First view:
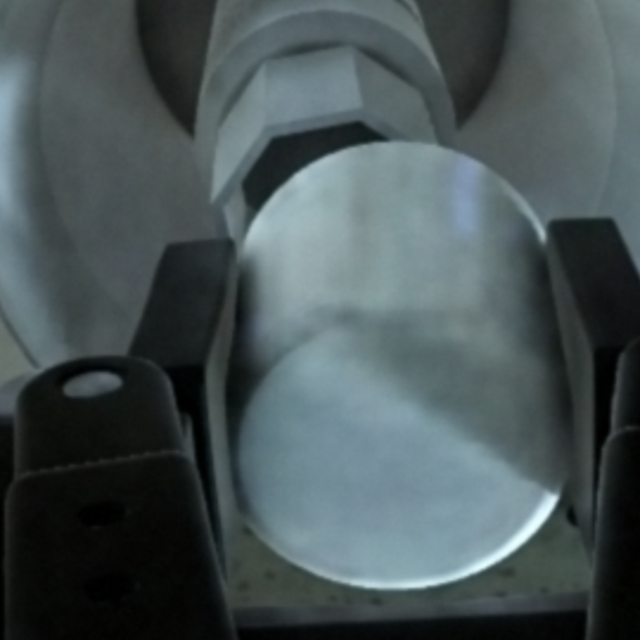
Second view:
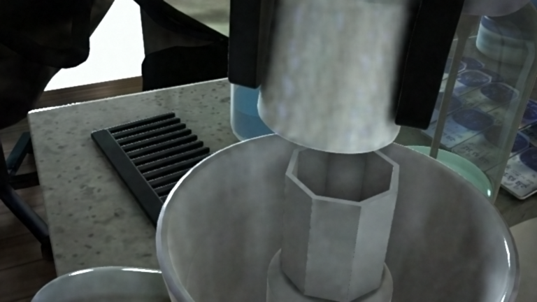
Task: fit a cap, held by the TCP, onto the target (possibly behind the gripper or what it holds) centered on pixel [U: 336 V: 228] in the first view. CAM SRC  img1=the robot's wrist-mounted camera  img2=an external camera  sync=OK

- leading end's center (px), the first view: x=395, y=280
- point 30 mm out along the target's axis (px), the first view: x=348, y=327
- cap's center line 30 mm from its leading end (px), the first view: x=399, y=427
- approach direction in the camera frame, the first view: [-0.09, -0.37, 0.93]
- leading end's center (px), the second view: x=326, y=122
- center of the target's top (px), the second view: x=343, y=169
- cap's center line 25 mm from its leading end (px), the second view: x=346, y=21
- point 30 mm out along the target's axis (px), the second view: x=356, y=56
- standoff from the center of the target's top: 10.7 mm
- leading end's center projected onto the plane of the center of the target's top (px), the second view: x=323, y=158
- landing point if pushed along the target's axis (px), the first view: x=389, y=247
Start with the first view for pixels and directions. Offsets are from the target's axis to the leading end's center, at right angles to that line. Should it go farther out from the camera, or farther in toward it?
Farther in toward the camera, 3.3 mm.
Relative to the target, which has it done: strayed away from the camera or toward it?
away
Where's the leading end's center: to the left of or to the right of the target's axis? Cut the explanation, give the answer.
right
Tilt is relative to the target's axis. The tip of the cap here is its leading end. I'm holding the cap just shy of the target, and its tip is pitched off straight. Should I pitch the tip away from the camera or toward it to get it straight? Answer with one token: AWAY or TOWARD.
AWAY
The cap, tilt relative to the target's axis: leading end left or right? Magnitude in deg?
right, 4°
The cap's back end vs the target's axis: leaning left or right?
left
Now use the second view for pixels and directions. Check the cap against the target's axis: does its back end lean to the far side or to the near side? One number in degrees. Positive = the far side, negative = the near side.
6
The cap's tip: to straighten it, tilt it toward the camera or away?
Away, by 6°.
